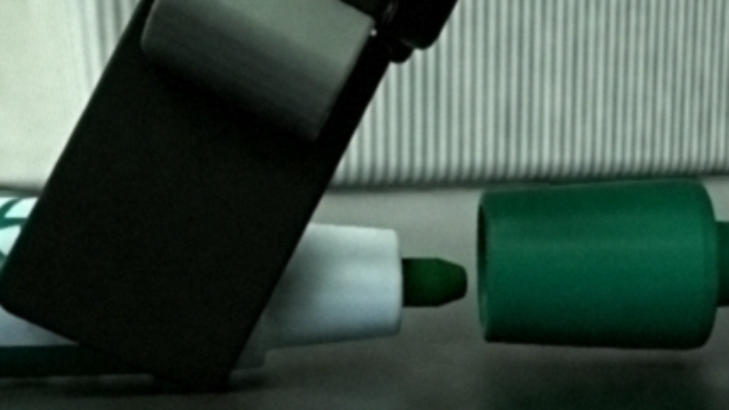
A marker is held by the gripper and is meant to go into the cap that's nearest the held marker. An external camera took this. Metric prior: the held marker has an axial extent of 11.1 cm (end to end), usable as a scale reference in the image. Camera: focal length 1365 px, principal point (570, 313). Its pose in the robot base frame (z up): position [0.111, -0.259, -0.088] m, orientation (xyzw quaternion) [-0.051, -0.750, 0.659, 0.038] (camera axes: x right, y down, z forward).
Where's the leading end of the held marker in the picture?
(466, 281)
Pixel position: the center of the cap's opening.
(482, 266)
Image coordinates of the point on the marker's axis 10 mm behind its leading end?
(369, 283)
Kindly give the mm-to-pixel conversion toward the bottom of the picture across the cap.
9.6
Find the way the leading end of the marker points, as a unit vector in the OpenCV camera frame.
[0.98, -0.02, 0.19]
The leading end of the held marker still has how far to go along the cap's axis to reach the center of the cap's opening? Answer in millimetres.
1.7 mm
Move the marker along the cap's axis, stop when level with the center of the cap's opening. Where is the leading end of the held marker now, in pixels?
(482, 281)
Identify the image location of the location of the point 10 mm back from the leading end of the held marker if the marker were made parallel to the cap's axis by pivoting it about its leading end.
(369, 284)
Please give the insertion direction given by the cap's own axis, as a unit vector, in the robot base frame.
[-1.00, 0.00, 0.00]
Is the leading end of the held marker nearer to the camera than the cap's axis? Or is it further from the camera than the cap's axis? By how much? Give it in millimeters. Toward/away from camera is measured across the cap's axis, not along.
Hard to tell from this view: probably between 4.0 mm nearer and 9.0 mm further. A closer look or another angle would help.
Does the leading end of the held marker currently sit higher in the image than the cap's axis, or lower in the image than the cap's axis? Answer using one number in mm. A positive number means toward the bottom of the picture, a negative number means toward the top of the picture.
1.6
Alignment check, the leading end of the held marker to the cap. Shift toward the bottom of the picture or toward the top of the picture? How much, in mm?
1.6 mm up
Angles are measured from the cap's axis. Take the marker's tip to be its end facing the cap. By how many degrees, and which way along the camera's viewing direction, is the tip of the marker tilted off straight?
4° away from the camera
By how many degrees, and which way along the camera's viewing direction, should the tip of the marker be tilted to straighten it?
4° toward the camera
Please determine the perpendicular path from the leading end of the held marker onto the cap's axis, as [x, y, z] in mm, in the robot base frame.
[0.0, 1.7, 1.8]
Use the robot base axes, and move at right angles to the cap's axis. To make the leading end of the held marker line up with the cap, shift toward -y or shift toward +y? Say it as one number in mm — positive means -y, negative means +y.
-1.7
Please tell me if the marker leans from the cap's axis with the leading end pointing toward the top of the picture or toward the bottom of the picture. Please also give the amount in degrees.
1° down
